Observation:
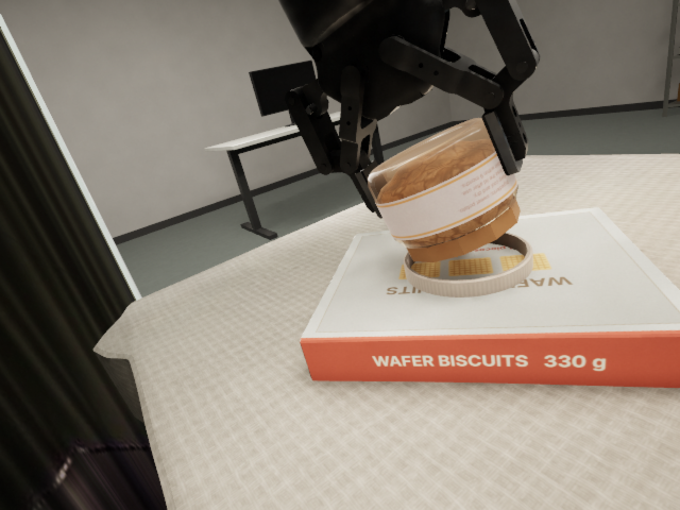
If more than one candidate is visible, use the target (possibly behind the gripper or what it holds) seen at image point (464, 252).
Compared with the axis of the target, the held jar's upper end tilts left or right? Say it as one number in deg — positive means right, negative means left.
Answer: -16

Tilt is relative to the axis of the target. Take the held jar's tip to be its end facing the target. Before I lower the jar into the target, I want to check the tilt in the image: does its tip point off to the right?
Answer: Yes

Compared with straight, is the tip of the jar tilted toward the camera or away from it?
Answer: The tip is tilted 3° toward the camera.

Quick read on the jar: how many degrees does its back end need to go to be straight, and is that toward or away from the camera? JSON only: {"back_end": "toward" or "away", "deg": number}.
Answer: {"back_end": "toward", "deg": 3}

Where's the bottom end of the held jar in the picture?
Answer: (461, 233)

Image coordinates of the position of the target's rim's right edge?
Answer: (527, 245)

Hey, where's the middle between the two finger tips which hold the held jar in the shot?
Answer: (448, 198)

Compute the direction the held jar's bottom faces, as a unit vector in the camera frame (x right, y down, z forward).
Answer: [0.46, 0.85, 0.24]

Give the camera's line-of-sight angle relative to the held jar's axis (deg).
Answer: 71 degrees

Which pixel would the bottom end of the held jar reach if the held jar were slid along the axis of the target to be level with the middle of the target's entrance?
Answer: (463, 251)

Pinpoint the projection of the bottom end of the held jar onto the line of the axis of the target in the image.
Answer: (462, 233)
